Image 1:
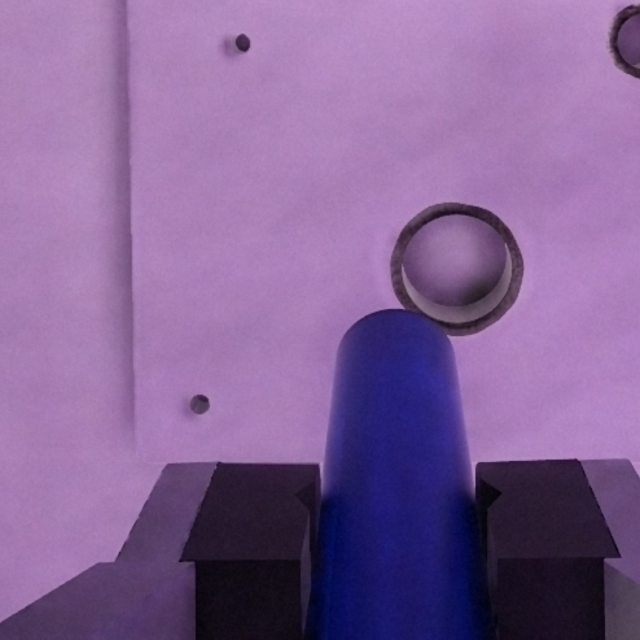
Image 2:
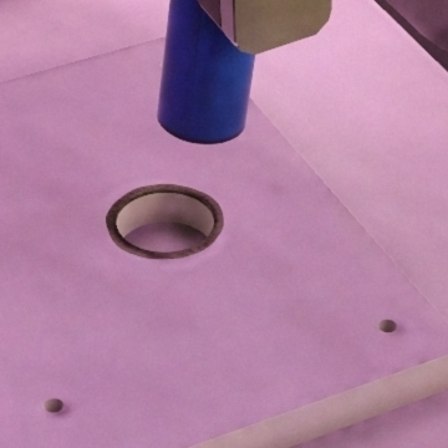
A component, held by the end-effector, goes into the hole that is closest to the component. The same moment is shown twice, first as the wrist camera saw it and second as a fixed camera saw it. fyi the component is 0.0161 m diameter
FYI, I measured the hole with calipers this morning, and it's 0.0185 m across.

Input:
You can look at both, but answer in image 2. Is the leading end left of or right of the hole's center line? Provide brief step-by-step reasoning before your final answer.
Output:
Leading end at (201,121), hole at (165,220)
Gap along the axis ≈ 29.5 mm
Pushed straight in, it lands at (201,247)
Its miss has a component of 35.8 px right
Scale that way ≈ 5.31 px/mm
Offset = 35.8 / 5.31 = 6.7 mm
Answer: Right

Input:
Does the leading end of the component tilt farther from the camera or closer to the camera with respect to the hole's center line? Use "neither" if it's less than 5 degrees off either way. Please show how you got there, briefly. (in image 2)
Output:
Leading end at (201,121)
10 mm back along its center line: (207,73)
If it were straight, that would be at (201,75)
The difference has a component of 2.1 px farther from the camera
At about 3.32 px/mm, that's 2.1 / 3.32 = 0.6 mm
Its tail end leans asin(0.6 / 10) = 3° that way, so its leading end points closer to the camera
Answer: neither

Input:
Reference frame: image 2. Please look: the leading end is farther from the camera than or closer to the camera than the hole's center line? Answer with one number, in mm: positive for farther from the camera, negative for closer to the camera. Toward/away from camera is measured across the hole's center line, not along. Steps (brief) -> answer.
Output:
Image 2: leading end at (201,121), hole at (165,220)
Image 1: leading end at (395,363), hole at (457,269)
Let g be the gap along the axis, d the offset away from image 2's camera, and s the offset to the right in image 2
s ≈ 6.7 mm
In image 2 it looks 17.6 mm out along the axis: 0.77 g + 0.64 d - 0.01 s = 17.6
In image 1 it looks -10.5 mm across the axis (right is positive): 0.8 d - 0.6 s = -10.5
Solving: g = 29.7 mm, d = -8.1 mm
Answer: -8.1

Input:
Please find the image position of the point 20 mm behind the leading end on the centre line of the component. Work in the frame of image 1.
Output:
(397,467)

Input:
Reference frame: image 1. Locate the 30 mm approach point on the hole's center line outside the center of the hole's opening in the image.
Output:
(472,345)

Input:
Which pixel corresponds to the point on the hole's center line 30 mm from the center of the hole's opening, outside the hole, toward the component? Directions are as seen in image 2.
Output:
(163,92)

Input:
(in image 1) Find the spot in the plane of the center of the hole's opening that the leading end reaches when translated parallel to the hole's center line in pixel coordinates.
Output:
(396,285)

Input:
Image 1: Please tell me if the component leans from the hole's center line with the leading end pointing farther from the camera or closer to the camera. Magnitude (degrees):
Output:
7 degrees closer
